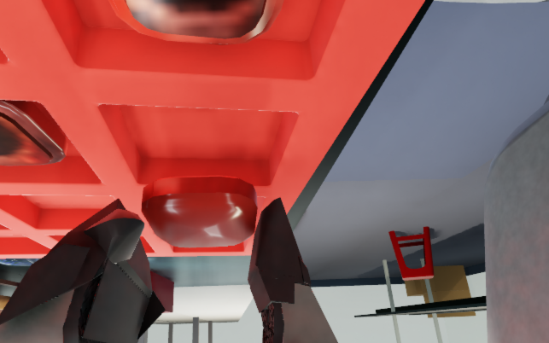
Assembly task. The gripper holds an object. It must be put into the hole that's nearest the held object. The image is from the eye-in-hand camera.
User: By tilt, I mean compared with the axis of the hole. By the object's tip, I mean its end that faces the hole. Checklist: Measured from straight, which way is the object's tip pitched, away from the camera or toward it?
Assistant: The tip is pitched 5.9° away from the camera.
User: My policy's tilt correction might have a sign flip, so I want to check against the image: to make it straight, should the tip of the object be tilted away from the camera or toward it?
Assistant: The tip should be tilted toward the camera.
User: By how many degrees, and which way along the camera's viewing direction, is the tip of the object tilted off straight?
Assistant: 5.9° away from the camera
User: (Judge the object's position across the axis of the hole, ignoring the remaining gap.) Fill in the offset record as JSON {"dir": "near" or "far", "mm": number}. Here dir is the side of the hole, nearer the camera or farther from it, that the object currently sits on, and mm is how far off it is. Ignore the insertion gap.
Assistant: {"dir": "far", "mm": 2.7}
